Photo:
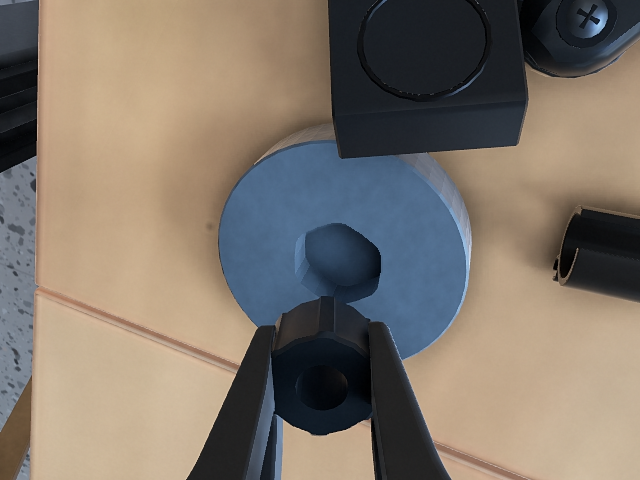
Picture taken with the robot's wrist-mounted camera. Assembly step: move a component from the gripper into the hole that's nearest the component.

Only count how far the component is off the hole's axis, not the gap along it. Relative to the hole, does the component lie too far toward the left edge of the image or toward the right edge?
It lies too far toward the right edge.
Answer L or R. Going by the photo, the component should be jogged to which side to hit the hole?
L
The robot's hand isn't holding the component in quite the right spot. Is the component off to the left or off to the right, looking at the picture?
It's off to the right.
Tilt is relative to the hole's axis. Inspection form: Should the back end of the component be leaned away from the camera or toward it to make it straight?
The back end should be leaned 10° away from the camera.
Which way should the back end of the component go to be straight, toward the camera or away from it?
Away from the camera, by 10°.
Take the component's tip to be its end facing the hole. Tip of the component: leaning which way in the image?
Left
